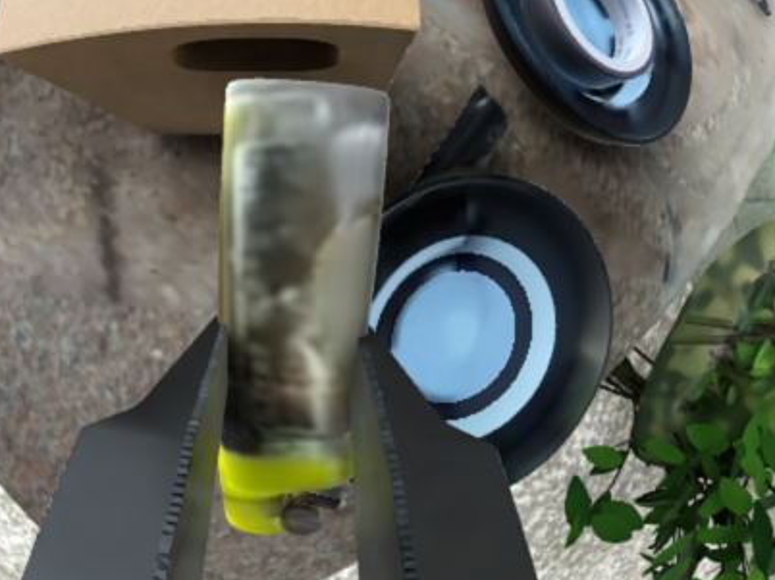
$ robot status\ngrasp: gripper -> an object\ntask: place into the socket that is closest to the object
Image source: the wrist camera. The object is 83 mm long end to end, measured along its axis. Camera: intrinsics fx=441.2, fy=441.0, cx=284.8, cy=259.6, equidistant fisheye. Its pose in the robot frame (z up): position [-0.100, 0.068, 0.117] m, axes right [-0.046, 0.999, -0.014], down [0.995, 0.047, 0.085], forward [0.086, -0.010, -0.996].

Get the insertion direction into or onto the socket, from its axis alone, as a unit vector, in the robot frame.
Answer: [-1.00, 0.00, 0.00]
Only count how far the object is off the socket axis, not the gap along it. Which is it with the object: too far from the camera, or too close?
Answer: Too close to the camera, 2.6 mm.
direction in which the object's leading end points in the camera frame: [0.05, -0.97, -0.23]
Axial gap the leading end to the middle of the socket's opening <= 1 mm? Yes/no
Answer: no
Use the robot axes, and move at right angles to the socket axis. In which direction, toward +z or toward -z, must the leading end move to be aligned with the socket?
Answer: -z
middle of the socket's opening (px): [253, 56]
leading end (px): [306, 84]
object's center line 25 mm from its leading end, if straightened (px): [298, 250]
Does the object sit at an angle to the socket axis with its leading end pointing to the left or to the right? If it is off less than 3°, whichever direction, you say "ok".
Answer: ok
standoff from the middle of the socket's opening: 5.2 mm
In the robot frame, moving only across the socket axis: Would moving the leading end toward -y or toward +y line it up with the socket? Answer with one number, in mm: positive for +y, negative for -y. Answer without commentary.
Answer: -8.3
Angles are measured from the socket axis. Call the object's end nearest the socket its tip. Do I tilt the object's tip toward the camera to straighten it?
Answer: No.
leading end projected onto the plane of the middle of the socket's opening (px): [307, 53]
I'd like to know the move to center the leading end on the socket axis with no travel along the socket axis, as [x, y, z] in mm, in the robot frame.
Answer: [0.0, -8.3, -2.2]
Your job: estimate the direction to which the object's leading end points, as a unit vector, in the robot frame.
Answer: [-0.99, 0.00, 0.15]
